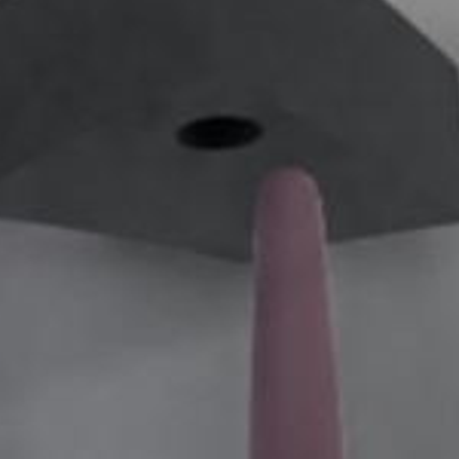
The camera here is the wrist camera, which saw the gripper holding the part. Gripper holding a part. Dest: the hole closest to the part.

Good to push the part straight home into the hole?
No. Shift the part 6.3 mm left and 4.3 mm away from the camera. Then slide it straight in.
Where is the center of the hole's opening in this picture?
[219, 133]
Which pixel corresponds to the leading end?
[288, 172]
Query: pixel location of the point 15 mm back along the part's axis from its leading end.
[292, 319]
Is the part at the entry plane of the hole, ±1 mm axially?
no
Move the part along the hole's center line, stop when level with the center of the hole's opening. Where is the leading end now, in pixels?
[284, 113]
